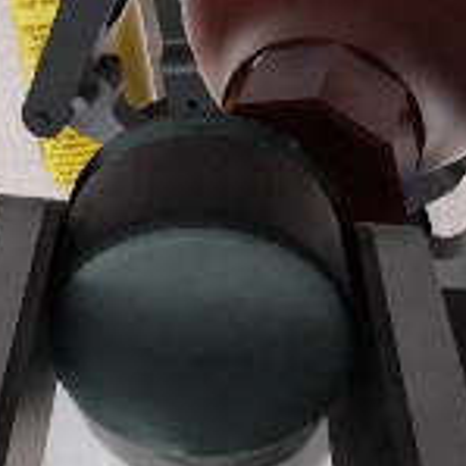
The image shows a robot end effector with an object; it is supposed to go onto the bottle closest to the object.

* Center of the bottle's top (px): (299, 186)
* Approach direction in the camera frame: [0.32, -0.44, 0.84]
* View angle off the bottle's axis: 38.6 degrees
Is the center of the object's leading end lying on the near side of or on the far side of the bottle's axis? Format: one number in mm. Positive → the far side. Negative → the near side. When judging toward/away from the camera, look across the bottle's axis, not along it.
4.1
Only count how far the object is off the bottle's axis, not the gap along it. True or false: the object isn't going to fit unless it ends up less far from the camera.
True
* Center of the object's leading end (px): (202, 230)
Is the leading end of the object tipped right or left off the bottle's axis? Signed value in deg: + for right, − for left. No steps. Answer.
-13.9
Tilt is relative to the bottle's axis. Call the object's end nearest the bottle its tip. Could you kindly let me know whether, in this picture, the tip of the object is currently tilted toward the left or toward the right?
The tip is tilted toward the left.
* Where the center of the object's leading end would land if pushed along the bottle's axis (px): (221, 185)
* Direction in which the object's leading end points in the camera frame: [0.06, -0.41, 0.91]
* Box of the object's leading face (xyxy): [66, 111, 341, 335]
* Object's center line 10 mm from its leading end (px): (201, 294)
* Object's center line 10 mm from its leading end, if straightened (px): (174, 295)
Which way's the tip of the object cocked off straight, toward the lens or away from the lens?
Away
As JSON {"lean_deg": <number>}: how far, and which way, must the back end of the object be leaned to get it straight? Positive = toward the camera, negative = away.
{"lean_deg": -6.9}
